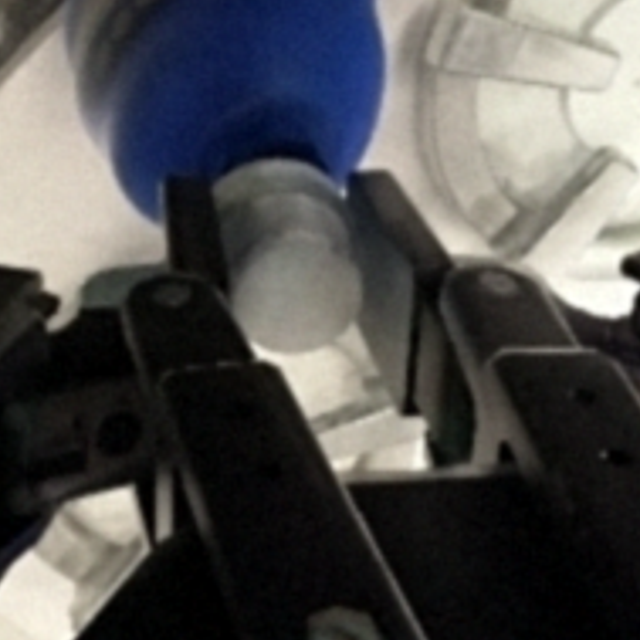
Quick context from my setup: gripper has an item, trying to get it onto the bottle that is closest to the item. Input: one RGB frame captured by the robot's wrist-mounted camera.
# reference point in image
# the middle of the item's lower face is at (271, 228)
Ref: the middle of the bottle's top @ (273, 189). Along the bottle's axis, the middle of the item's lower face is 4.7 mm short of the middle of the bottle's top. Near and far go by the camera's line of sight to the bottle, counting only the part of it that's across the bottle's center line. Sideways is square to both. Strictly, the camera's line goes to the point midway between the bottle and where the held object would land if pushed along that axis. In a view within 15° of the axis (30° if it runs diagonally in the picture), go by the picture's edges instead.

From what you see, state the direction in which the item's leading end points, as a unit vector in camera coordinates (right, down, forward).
[-0.08, -0.40, 0.91]
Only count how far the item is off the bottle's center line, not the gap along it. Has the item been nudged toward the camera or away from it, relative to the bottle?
Away from it
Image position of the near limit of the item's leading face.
(244, 162)
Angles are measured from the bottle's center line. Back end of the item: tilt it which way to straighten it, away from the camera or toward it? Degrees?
Away from the camera, 6°
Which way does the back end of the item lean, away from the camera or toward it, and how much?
Toward the camera, 6 degrees.
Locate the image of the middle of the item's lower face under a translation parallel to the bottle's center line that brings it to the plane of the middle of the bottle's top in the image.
(265, 213)
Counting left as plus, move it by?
-3 mm
